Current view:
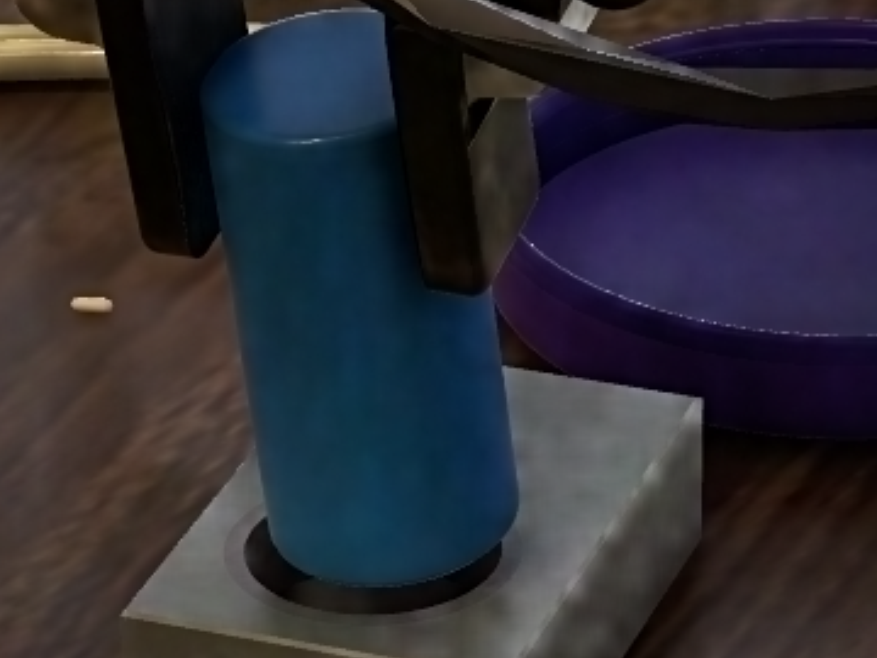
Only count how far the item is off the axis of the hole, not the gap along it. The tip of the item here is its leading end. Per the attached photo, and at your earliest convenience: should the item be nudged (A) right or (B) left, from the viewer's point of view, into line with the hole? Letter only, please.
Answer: B
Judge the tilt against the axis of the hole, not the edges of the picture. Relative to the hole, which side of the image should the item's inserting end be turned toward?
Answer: Left
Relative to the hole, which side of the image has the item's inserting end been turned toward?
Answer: Right
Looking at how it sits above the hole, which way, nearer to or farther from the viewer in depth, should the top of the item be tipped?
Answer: Away from the viewer
